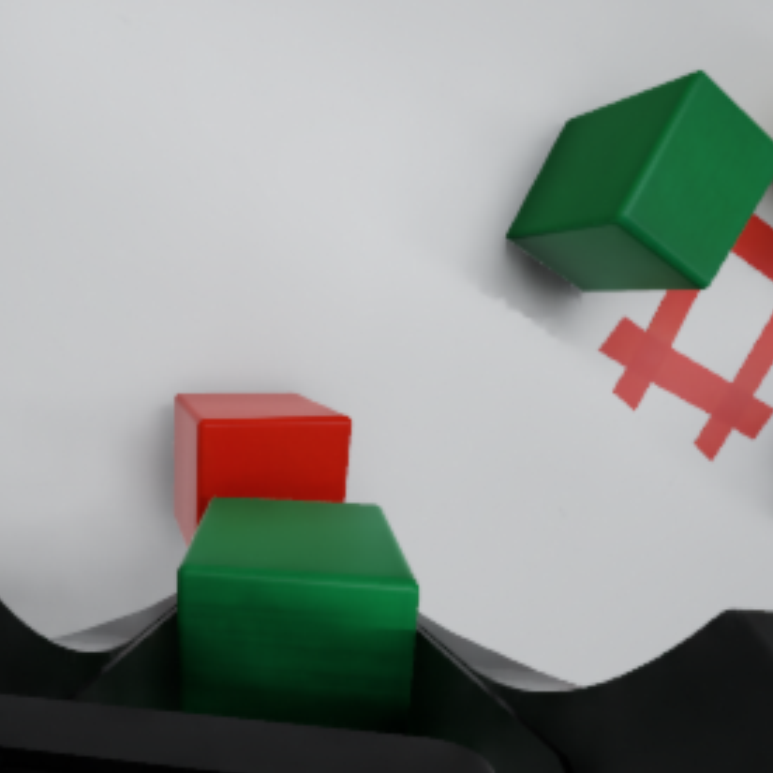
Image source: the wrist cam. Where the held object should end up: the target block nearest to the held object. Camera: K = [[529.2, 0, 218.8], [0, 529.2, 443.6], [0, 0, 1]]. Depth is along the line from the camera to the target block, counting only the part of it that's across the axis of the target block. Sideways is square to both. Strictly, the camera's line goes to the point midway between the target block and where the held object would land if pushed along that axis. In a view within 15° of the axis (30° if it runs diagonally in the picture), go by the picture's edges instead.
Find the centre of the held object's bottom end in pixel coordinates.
[291, 576]

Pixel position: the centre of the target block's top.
[275, 496]

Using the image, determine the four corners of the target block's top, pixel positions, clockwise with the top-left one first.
[199, 421], [354, 418], [341, 562], [197, 574]

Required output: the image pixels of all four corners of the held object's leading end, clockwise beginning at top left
[211, 494], [381, 502], [369, 655], [210, 641]

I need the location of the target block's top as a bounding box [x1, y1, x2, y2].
[197, 418, 354, 574]

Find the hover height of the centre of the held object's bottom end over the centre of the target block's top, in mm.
11 mm

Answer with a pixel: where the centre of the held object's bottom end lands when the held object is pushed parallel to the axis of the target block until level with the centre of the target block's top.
[279, 558]

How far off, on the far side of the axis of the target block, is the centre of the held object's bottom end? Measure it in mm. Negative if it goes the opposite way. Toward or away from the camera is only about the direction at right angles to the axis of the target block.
18

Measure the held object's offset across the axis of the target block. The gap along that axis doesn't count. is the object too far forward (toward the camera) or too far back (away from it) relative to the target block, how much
too far back, 18 mm

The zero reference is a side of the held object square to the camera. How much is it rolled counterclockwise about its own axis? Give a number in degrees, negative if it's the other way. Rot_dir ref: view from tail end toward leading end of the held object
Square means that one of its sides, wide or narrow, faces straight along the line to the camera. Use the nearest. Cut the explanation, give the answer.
-2

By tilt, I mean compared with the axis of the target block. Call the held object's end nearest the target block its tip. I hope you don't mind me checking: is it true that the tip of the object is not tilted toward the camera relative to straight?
Yes

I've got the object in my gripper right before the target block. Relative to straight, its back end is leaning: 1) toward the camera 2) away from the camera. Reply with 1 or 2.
1

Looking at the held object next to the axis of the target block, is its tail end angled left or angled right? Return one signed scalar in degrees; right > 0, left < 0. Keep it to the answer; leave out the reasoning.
-15
